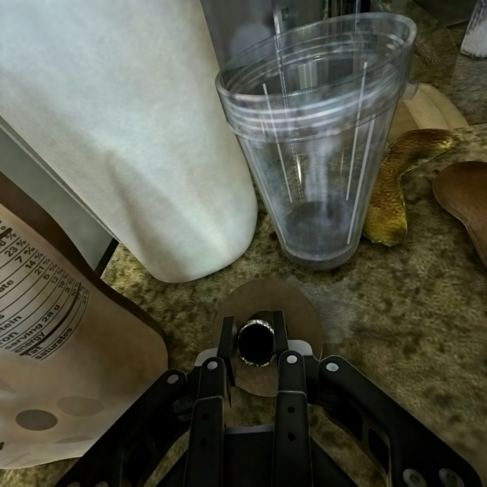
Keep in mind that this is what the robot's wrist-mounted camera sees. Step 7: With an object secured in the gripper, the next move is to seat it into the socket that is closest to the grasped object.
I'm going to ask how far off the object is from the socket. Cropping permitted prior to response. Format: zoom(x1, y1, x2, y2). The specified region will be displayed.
zoom(210, 290, 320, 400)
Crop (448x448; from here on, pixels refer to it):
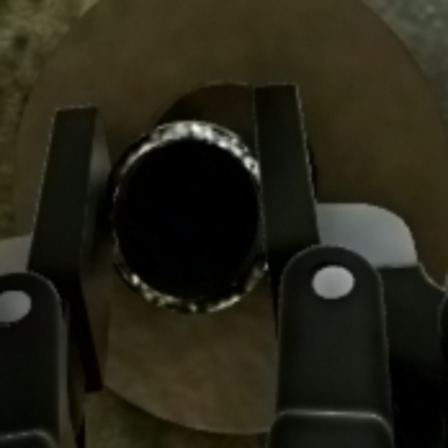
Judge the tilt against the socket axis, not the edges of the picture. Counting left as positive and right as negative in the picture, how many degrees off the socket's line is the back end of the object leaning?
-8°
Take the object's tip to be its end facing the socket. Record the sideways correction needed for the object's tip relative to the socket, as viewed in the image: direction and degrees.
Right, 8°
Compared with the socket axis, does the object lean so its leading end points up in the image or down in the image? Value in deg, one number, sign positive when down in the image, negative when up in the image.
-6
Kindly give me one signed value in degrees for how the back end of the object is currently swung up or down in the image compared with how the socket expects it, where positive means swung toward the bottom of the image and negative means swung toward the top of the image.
+6°
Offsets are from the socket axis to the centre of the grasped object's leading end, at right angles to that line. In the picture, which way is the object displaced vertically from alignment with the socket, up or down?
Down
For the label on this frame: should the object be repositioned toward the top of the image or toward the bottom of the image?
Top
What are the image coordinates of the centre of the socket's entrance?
x=222, y=176
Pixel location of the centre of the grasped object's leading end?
x=192, y=208
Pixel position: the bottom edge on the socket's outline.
x=225, y=278
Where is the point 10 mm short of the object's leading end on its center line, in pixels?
x=188, y=216
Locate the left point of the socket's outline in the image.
x=131, y=176
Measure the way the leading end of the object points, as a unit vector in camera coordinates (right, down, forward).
[0.11, 0.25, 0.96]
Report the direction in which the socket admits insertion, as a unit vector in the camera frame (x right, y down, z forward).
[0.26, 0.34, 0.91]
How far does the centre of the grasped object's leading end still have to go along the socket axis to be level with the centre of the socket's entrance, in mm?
Hard to tell from nearly end-on: about 7 to 27 mm. A side view would settle it.
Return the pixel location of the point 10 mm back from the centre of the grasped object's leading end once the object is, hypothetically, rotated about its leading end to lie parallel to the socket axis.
x=179, y=209
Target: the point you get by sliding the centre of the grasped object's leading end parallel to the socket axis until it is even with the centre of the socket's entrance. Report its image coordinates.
x=205, y=207
